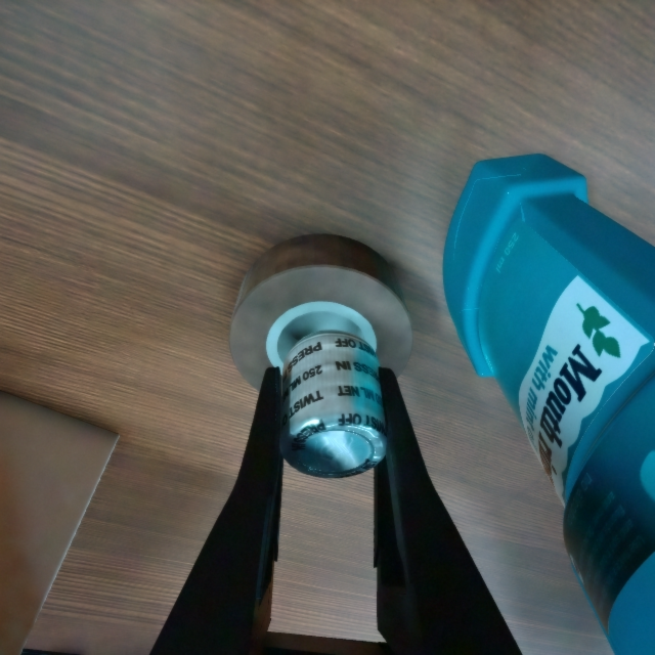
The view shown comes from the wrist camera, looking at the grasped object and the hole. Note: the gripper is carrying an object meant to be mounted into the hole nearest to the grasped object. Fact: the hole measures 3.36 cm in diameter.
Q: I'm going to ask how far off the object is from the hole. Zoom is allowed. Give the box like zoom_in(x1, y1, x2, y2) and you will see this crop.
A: zoom_in(160, 200, 450, 490)
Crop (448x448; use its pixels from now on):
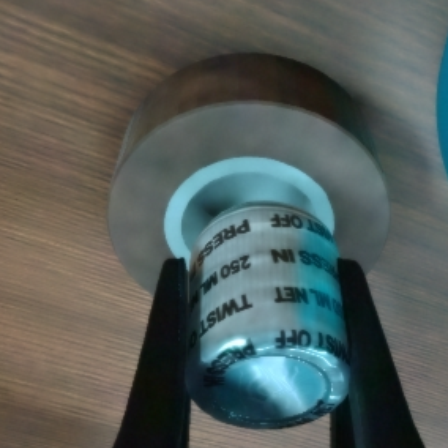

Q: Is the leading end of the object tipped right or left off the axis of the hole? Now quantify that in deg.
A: 0°

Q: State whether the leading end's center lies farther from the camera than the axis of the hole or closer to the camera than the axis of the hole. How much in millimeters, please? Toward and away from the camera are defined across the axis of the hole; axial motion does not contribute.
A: closer, 4.6 mm

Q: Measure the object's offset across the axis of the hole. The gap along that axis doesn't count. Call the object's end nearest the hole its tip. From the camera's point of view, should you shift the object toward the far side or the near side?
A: The far side

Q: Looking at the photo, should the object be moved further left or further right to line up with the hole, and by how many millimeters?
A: Further left, 3.3 mm

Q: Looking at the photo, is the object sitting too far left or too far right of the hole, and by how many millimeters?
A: Too far right, 3.3 mm

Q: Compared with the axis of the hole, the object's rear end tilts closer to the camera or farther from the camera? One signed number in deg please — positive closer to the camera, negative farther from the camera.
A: -5

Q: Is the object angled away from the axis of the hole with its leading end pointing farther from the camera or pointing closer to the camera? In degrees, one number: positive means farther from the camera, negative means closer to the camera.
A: -5
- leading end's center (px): (263, 248)
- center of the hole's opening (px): (249, 228)
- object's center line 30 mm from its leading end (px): (268, 360)
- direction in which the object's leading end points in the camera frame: [-0.02, -0.65, 0.76]

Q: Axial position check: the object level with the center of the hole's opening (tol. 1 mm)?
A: no
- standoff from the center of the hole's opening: 13.1 mm
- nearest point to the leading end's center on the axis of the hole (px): (249, 264)
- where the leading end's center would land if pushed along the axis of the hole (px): (262, 213)
